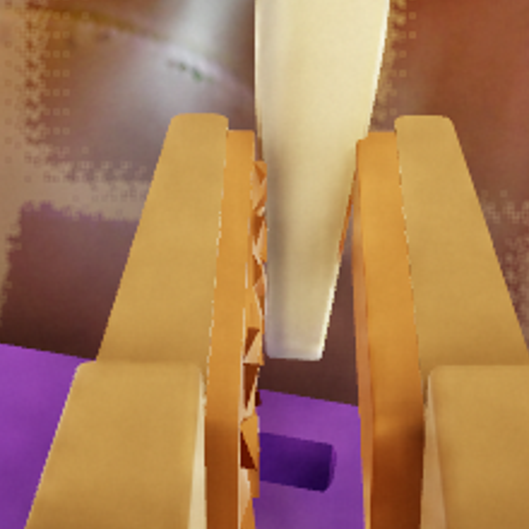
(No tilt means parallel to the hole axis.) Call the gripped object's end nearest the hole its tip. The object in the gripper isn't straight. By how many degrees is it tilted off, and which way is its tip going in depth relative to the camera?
12°, tip toward the camera
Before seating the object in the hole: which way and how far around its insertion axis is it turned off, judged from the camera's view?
counterclockwise 9°
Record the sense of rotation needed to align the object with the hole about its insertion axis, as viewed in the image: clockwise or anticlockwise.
clockwise
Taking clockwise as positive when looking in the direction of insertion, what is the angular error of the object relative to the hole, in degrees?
-9°
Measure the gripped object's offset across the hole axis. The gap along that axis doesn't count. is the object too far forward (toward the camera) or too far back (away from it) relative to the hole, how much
too far back, 1.6 mm
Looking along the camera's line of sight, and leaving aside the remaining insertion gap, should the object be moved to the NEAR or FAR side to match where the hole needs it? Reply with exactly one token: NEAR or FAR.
NEAR
